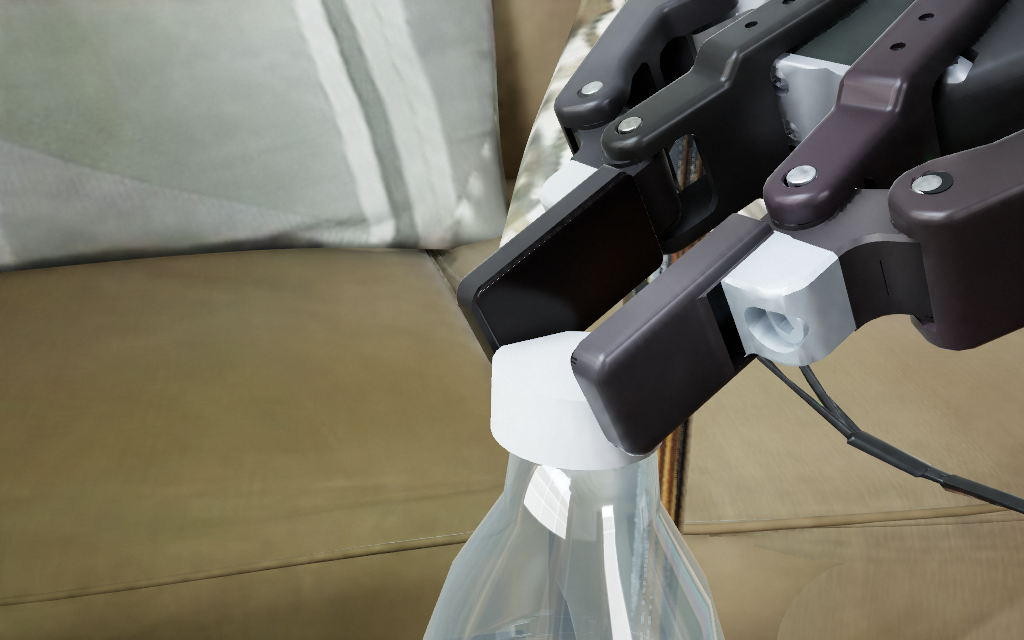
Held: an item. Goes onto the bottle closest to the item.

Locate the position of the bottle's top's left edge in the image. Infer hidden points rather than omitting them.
(511, 436)

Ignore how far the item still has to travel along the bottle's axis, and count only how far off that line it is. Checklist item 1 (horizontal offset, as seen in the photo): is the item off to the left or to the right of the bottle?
Left

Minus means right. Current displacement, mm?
1.4 mm

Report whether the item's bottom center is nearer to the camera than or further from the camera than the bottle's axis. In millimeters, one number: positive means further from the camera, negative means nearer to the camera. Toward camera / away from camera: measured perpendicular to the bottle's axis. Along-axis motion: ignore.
-1.1

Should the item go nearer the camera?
No

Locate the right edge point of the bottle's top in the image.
(658, 444)

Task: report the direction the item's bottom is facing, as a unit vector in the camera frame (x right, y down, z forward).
[-0.03, 0.93, 0.35]

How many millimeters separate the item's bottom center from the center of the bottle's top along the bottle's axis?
2.8 mm

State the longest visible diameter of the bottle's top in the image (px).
146 px

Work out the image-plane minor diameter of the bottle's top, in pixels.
68 px

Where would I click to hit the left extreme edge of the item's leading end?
(490, 422)

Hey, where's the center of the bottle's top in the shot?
(584, 440)

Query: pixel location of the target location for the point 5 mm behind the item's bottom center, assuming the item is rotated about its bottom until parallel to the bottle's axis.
(577, 401)

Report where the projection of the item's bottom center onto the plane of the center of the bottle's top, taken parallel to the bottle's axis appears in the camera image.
(576, 442)

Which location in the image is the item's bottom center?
(576, 427)

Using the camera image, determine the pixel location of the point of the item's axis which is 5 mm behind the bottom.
(578, 401)
